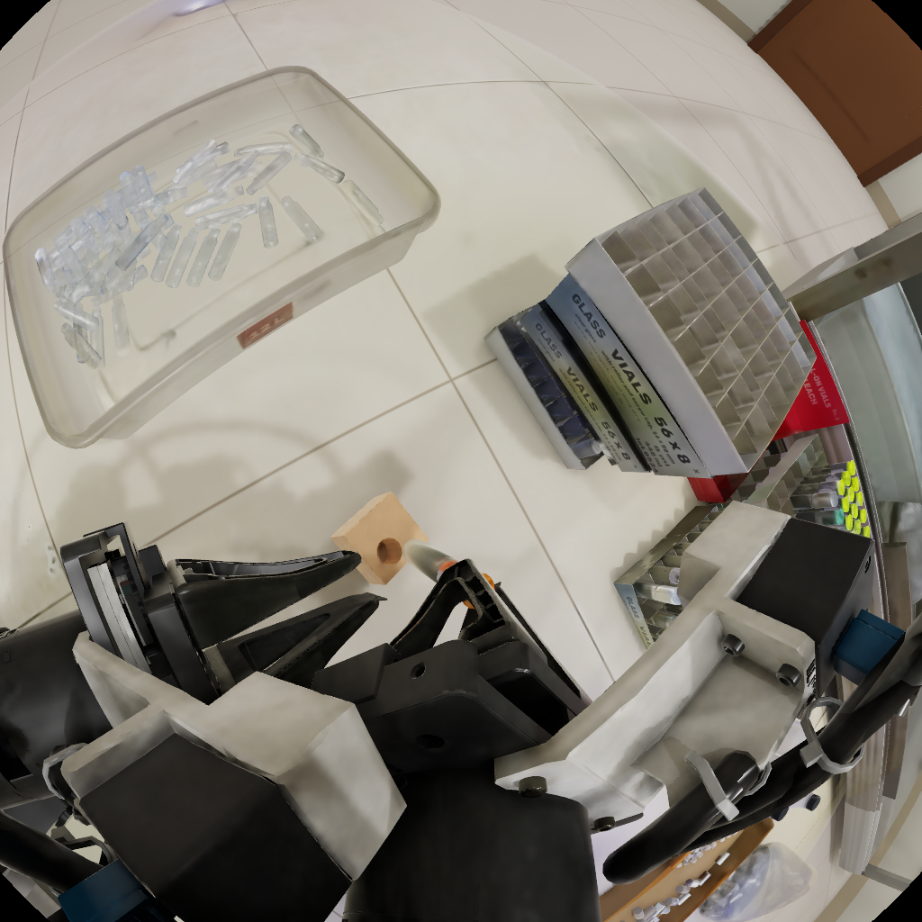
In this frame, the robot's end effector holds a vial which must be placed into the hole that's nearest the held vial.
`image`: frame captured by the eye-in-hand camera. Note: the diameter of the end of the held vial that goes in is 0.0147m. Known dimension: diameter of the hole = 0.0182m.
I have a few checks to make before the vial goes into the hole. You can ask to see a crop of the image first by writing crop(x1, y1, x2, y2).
crop(350, 480, 510, 640)
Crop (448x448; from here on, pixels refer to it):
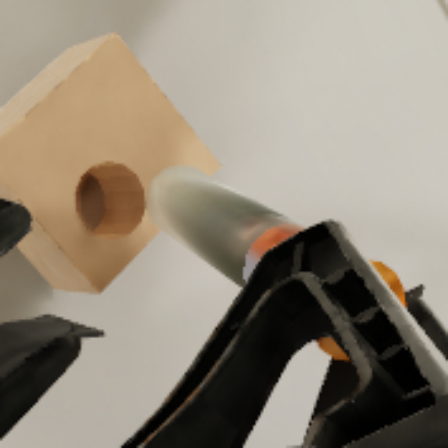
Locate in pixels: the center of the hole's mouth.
(110, 200)
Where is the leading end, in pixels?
(177, 198)
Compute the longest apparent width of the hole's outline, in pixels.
78 px
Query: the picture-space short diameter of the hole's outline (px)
70 px
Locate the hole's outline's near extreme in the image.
(74, 202)
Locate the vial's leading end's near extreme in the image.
(143, 199)
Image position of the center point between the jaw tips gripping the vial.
(348, 281)
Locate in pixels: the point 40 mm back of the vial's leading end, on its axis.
(252, 245)
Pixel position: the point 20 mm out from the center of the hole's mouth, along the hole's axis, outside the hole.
(150, 198)
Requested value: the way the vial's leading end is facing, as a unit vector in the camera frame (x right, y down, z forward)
[-0.43, -0.02, 0.90]
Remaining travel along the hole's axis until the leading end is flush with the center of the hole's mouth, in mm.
32.3 mm
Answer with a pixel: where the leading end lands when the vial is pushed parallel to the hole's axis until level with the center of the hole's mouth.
(110, 202)
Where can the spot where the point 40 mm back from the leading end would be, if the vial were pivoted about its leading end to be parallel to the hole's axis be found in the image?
(286, 190)
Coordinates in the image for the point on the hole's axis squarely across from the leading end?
(178, 196)
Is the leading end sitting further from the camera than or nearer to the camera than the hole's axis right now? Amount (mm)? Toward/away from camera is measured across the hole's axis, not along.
Nearer, 0.2 mm
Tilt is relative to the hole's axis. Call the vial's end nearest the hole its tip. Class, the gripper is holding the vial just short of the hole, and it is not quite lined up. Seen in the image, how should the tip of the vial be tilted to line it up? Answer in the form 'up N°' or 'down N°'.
down 13°
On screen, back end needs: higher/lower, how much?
Higher, 13°
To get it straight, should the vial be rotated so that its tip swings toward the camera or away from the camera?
Toward the camera
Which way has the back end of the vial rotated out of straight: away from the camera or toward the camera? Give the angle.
Toward the camera, 10°
